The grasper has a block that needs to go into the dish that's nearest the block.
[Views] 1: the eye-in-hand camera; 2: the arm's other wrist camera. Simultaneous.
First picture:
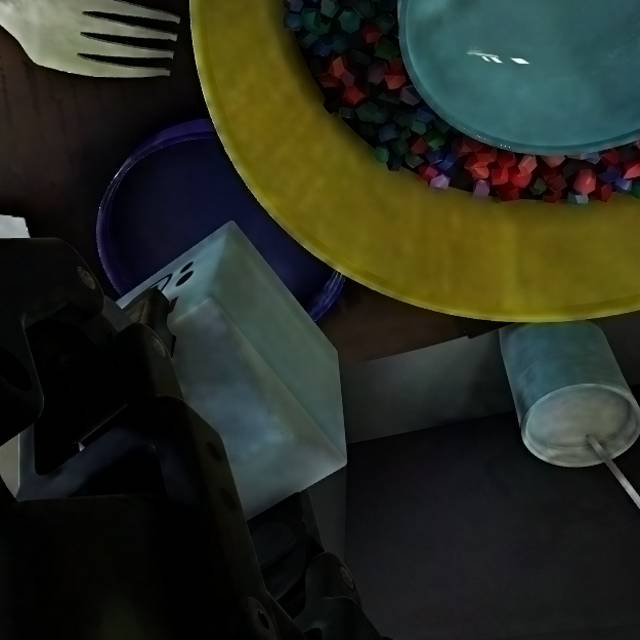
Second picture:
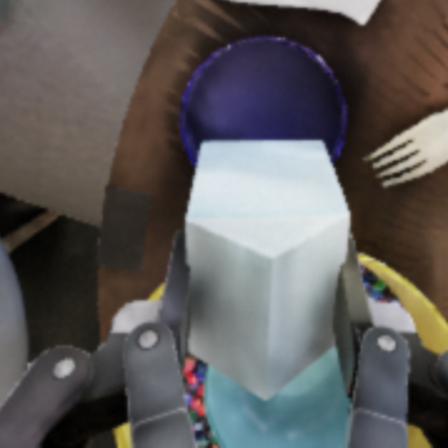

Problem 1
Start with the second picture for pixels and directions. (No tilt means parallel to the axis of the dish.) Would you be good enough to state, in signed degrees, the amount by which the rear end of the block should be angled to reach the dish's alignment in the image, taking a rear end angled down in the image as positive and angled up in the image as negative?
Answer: -11°

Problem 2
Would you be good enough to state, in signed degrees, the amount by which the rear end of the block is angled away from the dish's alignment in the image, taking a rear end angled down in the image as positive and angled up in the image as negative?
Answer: +11°

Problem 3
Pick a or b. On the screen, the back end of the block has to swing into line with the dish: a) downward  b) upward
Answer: b

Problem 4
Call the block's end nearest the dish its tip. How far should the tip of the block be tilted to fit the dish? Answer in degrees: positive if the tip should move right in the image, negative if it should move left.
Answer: +9°

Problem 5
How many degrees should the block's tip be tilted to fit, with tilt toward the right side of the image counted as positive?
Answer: 9°

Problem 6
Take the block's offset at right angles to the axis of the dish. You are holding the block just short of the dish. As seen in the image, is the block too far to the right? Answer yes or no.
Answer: Yes

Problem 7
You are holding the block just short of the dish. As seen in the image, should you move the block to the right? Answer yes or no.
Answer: No

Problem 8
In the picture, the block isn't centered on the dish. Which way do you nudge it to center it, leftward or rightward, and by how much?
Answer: Leftward, 6.7 mm

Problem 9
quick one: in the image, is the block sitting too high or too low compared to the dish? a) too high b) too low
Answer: b
